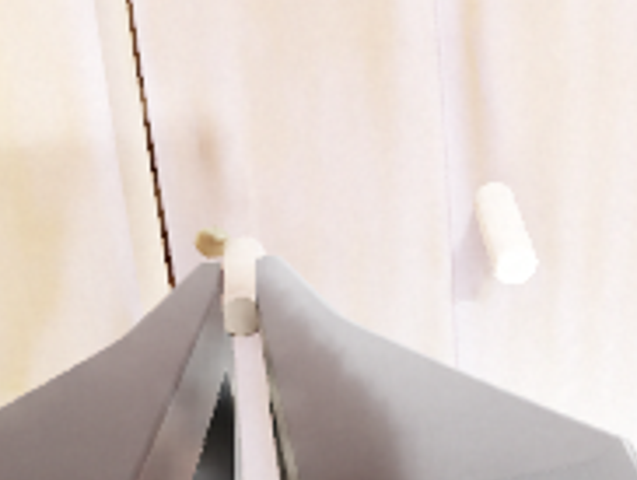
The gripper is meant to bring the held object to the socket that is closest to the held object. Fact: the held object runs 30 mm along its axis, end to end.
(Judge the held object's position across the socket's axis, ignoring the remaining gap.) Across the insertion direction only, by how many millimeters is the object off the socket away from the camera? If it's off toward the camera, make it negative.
-1.0 mm
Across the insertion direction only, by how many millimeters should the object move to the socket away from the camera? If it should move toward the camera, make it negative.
+1.0 mm
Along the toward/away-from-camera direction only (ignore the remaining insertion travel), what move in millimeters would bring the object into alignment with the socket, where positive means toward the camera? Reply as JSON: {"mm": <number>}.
{"mm": -1.0}
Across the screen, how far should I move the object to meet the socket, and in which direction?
4.7 mm to the left
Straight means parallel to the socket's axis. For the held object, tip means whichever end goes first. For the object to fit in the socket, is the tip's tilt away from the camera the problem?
Yes
